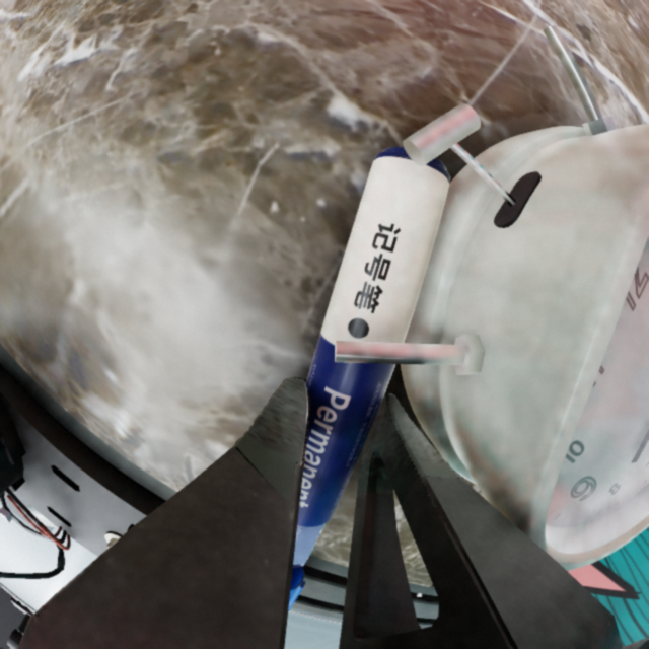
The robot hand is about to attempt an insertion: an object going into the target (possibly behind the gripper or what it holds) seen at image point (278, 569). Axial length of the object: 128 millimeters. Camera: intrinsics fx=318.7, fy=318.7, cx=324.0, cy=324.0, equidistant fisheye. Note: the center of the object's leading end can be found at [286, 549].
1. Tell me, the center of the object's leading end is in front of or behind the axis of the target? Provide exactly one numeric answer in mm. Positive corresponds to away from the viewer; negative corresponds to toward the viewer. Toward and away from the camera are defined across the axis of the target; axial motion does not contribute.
2.4

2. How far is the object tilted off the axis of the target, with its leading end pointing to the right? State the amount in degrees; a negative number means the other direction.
1

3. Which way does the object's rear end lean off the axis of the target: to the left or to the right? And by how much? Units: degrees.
1° left

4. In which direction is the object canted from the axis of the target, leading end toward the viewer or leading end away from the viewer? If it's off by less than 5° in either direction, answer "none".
none

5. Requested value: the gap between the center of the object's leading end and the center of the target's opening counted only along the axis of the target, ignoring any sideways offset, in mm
12.1

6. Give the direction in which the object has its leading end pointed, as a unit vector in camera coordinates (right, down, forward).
[-0.27, 0.93, 0.24]

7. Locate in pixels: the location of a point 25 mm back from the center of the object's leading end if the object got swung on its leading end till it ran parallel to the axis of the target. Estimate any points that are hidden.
[303, 508]

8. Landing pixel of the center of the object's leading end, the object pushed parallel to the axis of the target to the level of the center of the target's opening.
[279, 565]

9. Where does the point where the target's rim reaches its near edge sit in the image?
[270, 588]

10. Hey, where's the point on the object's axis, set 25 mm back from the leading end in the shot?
[301, 508]
